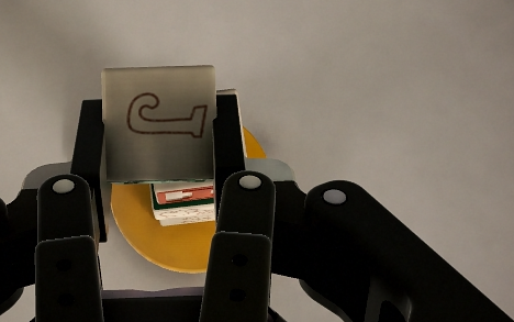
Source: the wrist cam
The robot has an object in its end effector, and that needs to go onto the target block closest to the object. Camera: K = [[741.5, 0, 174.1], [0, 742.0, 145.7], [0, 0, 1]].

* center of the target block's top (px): (196, 139)
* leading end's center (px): (162, 133)
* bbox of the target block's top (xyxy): [142, 86, 251, 193]
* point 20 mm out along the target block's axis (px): (197, 125)
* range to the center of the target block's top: 23.2 cm
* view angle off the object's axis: 5°
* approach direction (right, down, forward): [0.01, 0.20, 0.98]
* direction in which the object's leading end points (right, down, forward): [0.01, 0.07, 1.00]
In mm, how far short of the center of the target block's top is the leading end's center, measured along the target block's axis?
Can't tell exactly when looking along the axis: about 0 to 19 mm. A side view would help.
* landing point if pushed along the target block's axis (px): (163, 138)
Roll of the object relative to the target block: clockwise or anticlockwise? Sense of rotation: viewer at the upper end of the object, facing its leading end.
clockwise
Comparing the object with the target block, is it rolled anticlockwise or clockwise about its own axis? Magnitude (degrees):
6° clockwise
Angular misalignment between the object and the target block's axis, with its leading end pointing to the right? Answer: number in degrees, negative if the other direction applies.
0
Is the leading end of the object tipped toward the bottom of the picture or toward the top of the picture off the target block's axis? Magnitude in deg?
7° up
